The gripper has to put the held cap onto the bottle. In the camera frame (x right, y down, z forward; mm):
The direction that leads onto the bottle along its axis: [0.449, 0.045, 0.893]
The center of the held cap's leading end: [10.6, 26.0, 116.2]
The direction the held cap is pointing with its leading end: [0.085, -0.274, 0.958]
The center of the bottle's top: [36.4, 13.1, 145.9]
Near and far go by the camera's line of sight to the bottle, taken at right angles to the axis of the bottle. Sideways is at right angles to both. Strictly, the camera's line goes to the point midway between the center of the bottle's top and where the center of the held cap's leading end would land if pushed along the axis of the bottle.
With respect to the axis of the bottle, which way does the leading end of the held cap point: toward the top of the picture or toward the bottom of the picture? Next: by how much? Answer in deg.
25° up
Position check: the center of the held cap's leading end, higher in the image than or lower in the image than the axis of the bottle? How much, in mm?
10.4 mm lower
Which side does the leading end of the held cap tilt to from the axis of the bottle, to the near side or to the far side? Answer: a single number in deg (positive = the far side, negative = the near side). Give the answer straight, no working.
+14
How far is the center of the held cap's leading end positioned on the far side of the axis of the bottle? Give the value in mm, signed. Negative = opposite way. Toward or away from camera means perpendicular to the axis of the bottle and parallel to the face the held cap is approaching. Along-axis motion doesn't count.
+14.1
